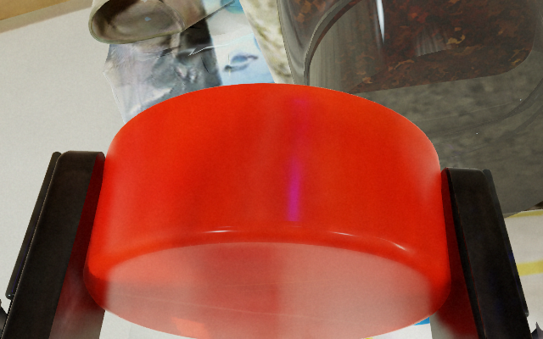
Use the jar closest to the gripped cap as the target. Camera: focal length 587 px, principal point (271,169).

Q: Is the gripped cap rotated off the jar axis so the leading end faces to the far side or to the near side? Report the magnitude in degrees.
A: 9° to the near side

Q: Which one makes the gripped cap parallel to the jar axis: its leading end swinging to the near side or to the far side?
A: far side

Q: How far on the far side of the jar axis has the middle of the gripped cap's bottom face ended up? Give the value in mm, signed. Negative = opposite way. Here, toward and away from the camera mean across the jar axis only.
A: -5.6

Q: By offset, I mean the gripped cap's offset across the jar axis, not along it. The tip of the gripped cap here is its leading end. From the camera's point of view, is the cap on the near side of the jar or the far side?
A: The near side.
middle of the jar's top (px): (449,157)
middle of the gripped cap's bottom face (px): (271,180)
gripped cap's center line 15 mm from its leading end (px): (269,262)
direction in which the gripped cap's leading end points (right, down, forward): [0.03, -0.87, 0.49]
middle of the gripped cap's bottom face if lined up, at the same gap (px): (455,183)
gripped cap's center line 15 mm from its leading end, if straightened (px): (269,256)
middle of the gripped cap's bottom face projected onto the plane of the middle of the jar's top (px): (272,154)
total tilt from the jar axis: 9°
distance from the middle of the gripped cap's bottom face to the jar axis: 31.5 mm
